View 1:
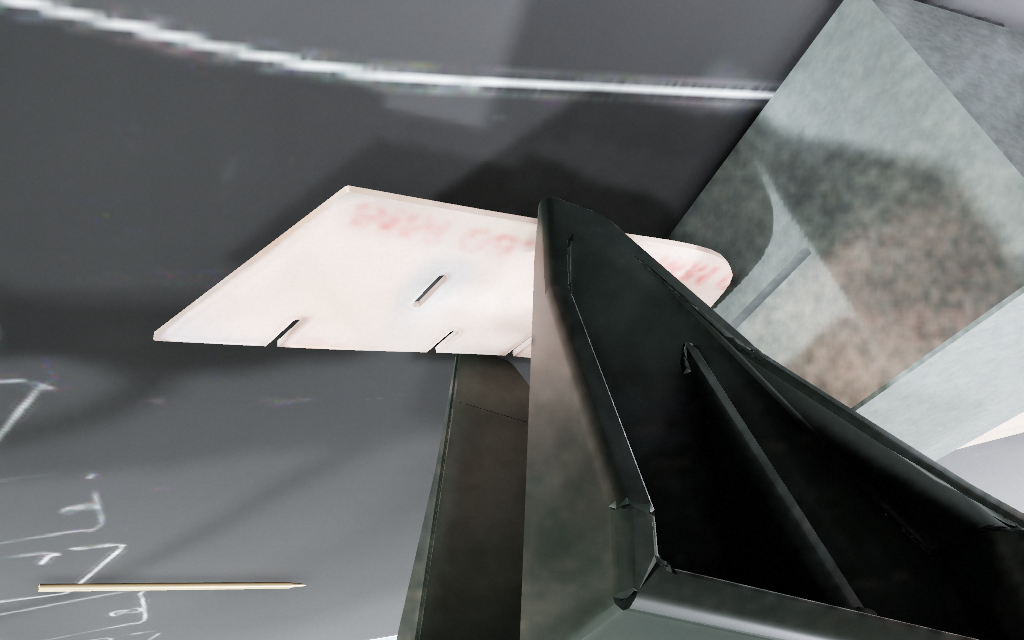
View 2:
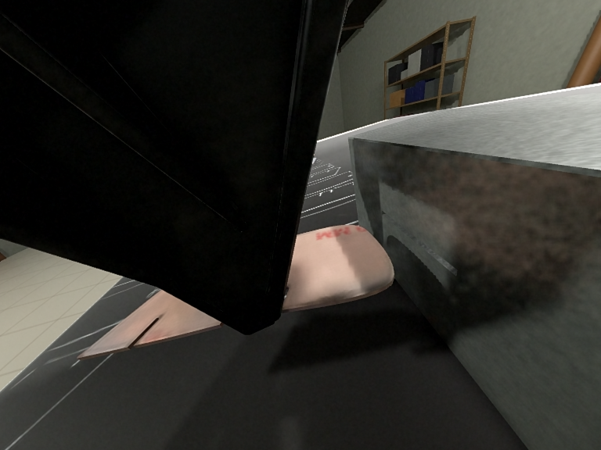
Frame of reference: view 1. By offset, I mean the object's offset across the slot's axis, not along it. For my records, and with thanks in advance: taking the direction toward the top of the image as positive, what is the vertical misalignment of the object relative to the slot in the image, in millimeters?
-0.9 mm
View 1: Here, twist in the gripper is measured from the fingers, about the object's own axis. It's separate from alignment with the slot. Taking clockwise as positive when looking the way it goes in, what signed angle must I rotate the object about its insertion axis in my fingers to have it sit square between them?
-4°
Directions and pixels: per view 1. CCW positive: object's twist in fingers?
-4°
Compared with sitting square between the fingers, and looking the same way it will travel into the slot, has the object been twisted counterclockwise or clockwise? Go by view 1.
clockwise
